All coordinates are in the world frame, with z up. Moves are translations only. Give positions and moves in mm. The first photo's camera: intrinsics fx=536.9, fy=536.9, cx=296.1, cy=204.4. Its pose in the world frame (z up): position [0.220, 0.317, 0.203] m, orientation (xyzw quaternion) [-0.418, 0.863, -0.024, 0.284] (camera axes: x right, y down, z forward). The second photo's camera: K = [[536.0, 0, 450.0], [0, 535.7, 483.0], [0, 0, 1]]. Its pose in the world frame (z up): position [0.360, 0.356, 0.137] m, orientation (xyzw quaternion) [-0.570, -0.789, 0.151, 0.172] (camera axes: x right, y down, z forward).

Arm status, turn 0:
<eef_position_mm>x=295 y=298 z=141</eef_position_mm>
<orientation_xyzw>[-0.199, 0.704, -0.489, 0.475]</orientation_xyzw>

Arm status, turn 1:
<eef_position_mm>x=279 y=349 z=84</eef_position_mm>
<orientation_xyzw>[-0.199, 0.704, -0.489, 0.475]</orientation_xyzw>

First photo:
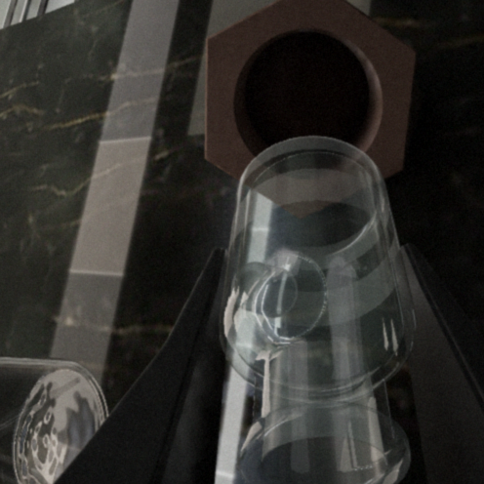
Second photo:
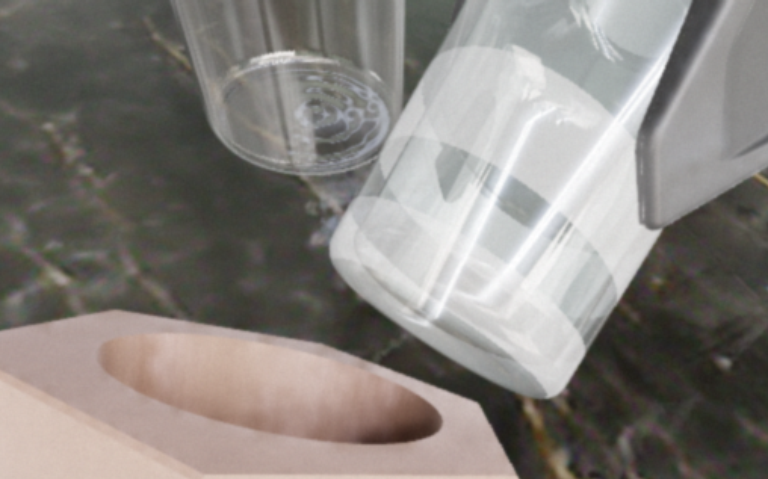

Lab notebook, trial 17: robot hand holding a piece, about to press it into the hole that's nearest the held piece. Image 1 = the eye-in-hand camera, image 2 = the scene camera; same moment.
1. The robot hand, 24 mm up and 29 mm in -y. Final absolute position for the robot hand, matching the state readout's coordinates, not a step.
x=279 y=320 z=108
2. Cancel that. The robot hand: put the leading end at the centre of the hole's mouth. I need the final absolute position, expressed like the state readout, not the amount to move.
x=300 y=333 z=90
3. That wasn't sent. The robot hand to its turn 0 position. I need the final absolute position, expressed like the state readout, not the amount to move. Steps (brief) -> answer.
Now at x=279 y=349 z=84
Move by x=16 y=-51 z=57
x: 279 + 16 = 295
y: 349 - 51 = 298
z: 84 + 57 = 141
Answer: x=295 y=298 z=141
